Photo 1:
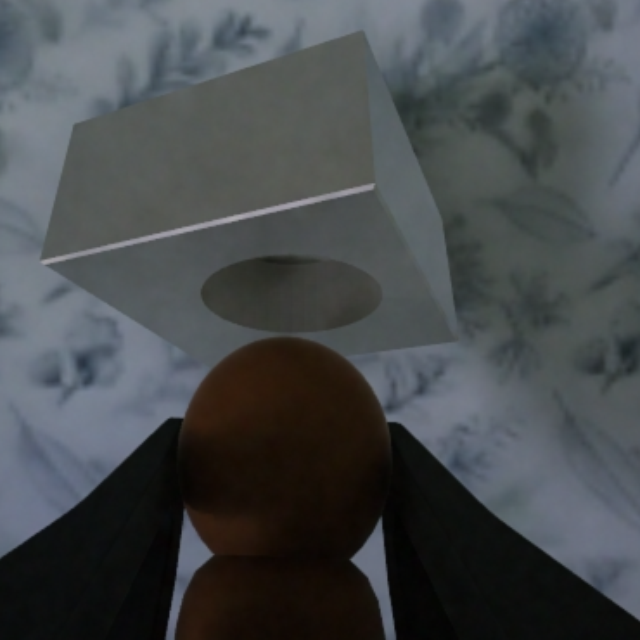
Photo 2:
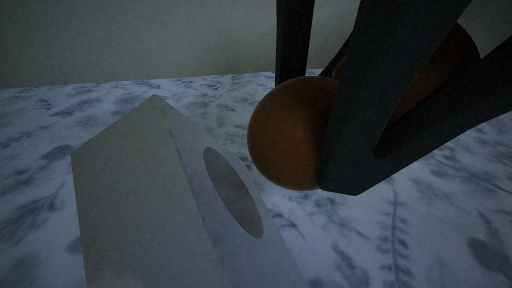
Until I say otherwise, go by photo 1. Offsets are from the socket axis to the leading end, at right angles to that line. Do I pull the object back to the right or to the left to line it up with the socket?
right
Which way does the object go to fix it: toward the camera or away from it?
Away from the camera, 6.3 mm.
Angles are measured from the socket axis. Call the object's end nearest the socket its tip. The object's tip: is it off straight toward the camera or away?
Toward, by 3°.
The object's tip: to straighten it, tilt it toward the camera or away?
Away, by 3°.
